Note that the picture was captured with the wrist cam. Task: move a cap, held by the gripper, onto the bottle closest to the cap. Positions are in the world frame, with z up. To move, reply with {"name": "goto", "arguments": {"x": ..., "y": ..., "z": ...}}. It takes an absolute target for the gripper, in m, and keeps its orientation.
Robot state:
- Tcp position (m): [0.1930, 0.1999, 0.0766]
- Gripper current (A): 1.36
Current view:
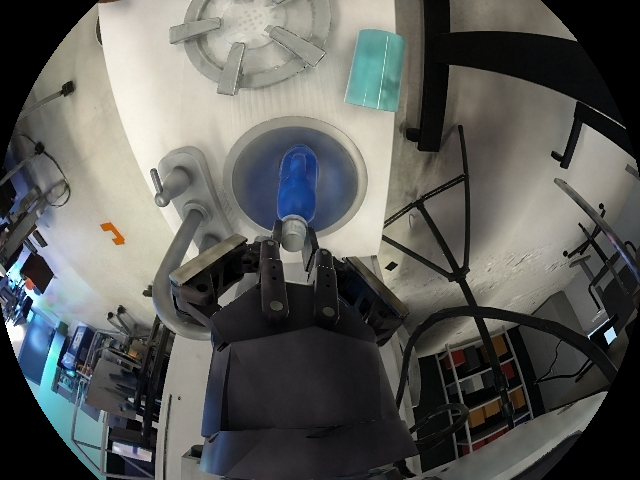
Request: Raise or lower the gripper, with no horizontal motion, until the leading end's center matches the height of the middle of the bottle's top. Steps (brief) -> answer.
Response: Now at [0.1930, 0.1999, 0.0766]
Move by [0.0000, 0.0000, -0.0172]
x: 0.1930 + 0.0000 = 0.1930
y: 0.1999 + 0.0000 = 0.1999
z: 0.0766 - 0.0172 = 0.0594
=> {"name": "goto", "arguments": {"x": 0.1930, "y": 0.1999, "z": 0.0594}}
